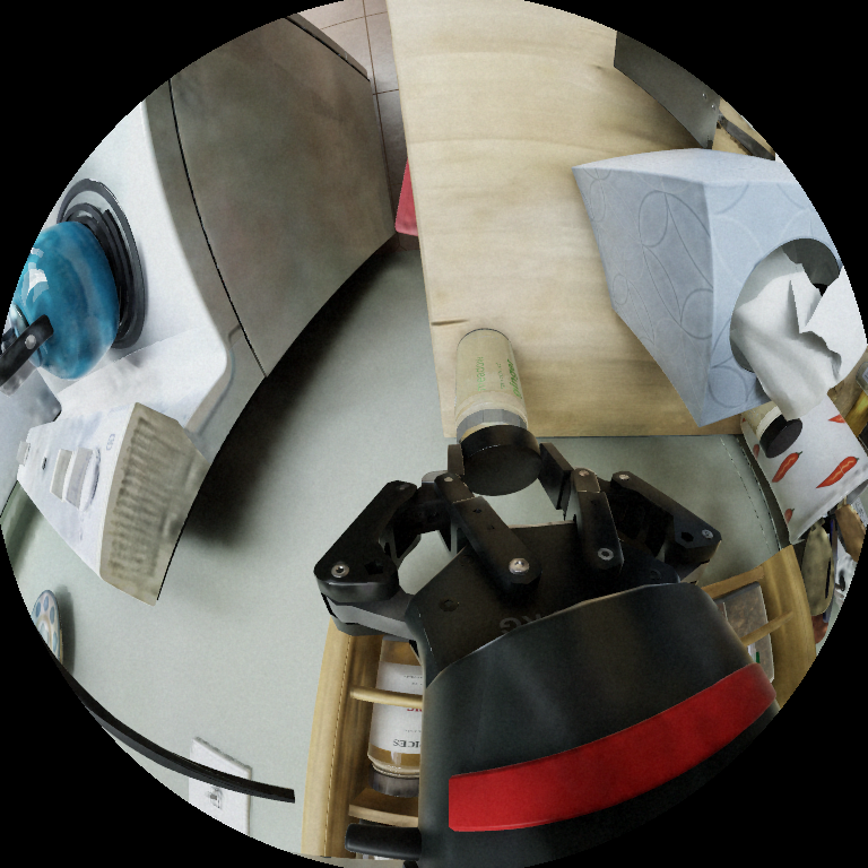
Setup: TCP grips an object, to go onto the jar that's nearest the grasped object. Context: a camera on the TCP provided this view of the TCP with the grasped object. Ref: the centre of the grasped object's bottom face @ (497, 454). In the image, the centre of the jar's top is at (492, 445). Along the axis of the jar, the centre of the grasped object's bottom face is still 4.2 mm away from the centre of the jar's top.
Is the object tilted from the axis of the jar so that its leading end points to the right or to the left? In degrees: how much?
Left, 4.2 degrees
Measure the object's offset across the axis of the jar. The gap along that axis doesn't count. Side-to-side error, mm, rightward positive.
2.6 mm
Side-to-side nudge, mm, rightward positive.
-2.6 mm
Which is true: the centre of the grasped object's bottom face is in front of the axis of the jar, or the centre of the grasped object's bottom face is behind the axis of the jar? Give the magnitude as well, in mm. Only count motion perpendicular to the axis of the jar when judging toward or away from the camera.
Behind, 3.2 mm
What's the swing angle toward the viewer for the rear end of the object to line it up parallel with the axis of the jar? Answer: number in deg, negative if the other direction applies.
-0.8
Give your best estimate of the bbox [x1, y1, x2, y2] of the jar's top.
[457, 420, 528, 466]
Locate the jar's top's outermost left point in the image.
(456, 447)
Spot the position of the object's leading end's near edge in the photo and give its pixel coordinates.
(495, 424)
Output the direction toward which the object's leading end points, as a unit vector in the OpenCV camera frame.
[0.01, -0.72, 0.69]
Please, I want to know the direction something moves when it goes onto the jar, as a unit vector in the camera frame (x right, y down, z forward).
[0.08, -0.74, 0.67]
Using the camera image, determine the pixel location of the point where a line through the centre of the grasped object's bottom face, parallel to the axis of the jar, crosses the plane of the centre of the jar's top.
(497, 448)
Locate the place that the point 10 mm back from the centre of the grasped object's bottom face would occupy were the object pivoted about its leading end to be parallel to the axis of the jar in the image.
(498, 468)
